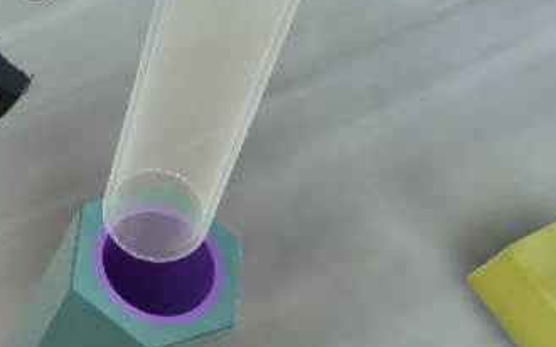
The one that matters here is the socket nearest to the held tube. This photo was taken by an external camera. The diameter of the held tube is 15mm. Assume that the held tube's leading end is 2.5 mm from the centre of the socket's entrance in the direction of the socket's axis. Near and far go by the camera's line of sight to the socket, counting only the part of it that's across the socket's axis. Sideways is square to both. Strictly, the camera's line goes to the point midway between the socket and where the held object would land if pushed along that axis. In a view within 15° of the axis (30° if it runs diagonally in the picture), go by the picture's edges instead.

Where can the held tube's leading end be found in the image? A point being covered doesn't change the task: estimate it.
[156, 214]
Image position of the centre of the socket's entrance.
[159, 263]
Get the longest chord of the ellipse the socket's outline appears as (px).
117 px
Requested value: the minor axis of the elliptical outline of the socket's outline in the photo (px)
98 px
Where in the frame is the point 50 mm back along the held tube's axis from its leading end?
[222, 14]
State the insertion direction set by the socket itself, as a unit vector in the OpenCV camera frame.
[-0.39, 0.51, 0.77]
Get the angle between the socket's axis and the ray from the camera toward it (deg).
33 degrees
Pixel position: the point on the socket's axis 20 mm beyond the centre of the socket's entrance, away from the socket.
[206, 191]
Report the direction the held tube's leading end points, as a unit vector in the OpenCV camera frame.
[-0.25, 0.46, 0.85]
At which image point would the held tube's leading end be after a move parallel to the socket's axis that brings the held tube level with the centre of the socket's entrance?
[150, 223]
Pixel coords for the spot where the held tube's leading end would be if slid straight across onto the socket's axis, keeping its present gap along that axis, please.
[164, 254]
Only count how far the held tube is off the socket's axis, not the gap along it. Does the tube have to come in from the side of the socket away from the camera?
Yes
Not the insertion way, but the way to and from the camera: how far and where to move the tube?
5.0 mm closer to the camera
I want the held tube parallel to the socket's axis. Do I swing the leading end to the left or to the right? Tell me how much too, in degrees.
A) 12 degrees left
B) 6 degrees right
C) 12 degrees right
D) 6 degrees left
D
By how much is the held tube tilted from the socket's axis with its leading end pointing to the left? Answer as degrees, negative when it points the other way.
-6
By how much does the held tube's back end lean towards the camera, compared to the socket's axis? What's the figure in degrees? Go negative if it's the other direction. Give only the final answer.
8
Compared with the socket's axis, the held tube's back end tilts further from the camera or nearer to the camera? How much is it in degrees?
nearer, 8 degrees
